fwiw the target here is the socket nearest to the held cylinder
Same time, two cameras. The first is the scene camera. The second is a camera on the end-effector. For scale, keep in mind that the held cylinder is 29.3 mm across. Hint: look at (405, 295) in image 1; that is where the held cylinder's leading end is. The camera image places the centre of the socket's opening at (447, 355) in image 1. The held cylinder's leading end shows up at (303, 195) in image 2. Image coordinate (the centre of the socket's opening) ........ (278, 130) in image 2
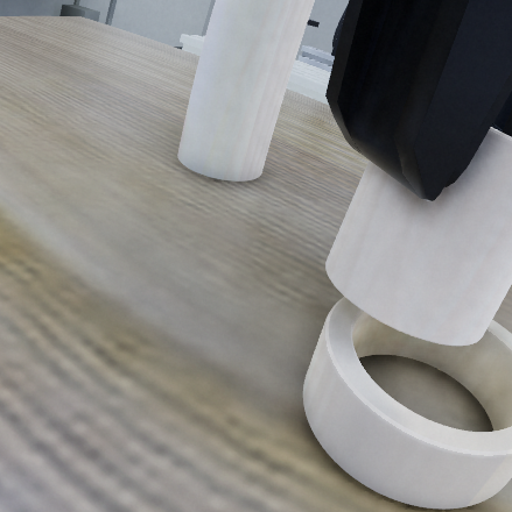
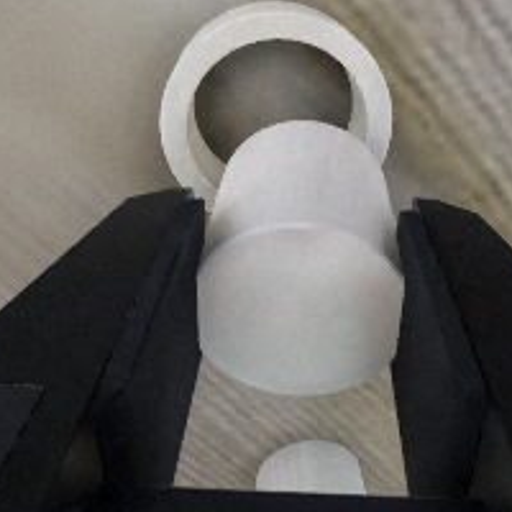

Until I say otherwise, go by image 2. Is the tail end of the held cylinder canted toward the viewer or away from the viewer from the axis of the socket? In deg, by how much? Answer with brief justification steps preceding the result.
Leading end at (303, 195)
30 mm back along its center line: (298, 315)
If it were straight, that would be at (328, 300)
The difference has a component of 8.9 px away from the viewer
At about 6.29 px/mm, that's 8.9 / 6.29 = 1.4 mm
Its tail end leans asin(1.4 / 30) = 3° that way, so its leading end points toward the viewer
Answer: away, 3°
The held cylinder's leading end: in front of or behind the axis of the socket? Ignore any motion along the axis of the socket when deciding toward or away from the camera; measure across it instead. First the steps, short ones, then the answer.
Image 2: leading end at (303, 195), socket at (278, 130)
Image 1: leading end at (405, 295), socket at (447, 355)
Let g be the gap along the axis, d the offset away from image 2's camera, and s the offset to the right in image 2
s ≈ 1.8 mm
In image 2 it looks 12.1 mm out along the axis: 0.35 g + 0.94 d - 0.03 s = 12.1
In image 1 it looks 5.6 mm out along the axis: 0.84 g + 0.22 d - 0.49 s = 5.6
Solving: g = 4.8 mm, d = 11.1 mm
Answer: behind
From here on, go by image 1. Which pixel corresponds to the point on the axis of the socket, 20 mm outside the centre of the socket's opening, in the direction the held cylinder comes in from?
(500, 254)
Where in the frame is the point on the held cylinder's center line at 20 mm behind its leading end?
(457, 189)
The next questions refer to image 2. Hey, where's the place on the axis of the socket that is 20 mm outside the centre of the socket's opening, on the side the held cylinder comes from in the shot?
(287, 177)
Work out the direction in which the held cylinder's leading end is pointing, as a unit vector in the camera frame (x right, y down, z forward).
[0.03, -0.45, 0.89]
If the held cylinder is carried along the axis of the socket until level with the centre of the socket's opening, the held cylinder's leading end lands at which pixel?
(300, 183)
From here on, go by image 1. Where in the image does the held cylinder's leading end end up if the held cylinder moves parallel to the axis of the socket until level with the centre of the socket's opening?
(396, 317)
